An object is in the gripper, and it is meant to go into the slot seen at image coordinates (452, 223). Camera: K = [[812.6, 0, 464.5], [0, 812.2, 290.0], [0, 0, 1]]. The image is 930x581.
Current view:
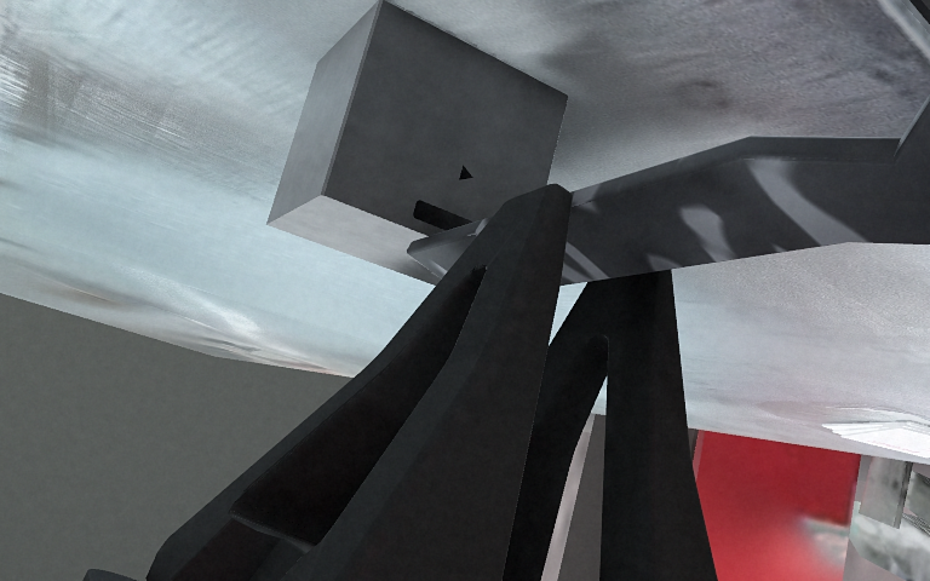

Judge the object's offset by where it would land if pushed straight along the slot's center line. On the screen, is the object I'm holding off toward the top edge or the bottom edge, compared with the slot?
bottom
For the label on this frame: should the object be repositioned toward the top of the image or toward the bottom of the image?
Top
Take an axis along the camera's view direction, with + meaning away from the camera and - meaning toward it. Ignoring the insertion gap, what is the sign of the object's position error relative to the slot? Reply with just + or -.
-
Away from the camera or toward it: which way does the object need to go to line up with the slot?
away
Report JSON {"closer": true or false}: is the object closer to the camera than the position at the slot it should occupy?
{"closer": true}
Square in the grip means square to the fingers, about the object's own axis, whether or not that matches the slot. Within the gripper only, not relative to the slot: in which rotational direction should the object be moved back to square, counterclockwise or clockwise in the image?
Counterclockwise
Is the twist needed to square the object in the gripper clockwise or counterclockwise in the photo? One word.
counterclockwise
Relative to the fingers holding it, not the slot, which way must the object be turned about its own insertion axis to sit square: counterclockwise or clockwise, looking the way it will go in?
Counterclockwise
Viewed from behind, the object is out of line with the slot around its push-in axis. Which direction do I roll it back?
Counterclockwise
